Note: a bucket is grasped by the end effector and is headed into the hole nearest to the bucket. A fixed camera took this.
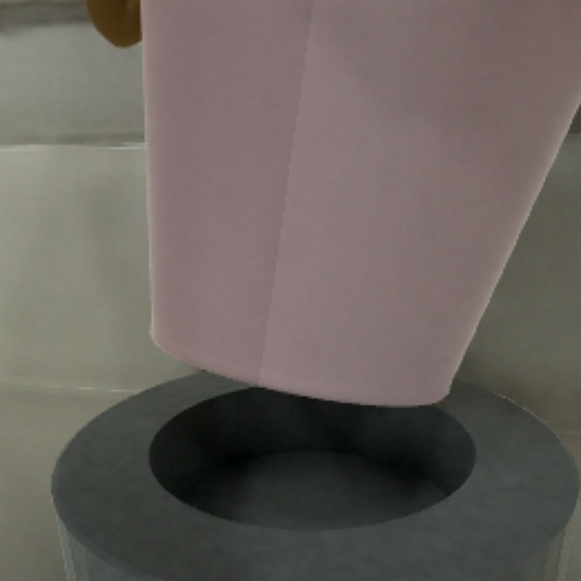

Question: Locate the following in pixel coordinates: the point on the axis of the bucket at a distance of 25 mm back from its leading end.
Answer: (321, 251)
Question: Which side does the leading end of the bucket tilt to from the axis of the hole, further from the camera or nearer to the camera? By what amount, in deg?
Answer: 8° nearer
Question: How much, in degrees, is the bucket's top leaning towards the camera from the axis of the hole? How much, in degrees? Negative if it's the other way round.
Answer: -8
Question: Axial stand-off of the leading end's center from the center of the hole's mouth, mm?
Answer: 20.0 mm
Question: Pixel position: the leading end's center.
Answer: (299, 358)
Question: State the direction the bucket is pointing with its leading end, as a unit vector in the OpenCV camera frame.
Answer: [-0.19, 0.95, 0.26]
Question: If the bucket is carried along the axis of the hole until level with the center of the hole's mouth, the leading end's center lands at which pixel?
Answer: (301, 435)
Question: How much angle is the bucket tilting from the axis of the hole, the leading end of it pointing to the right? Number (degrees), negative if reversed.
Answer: -12
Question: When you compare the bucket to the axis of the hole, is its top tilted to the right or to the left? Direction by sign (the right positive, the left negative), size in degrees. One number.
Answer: 12
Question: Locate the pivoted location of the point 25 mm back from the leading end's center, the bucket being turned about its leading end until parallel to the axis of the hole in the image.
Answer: (297, 251)
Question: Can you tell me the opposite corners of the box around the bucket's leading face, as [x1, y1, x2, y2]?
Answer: [150, 323, 448, 407]
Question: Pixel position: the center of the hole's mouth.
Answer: (310, 439)
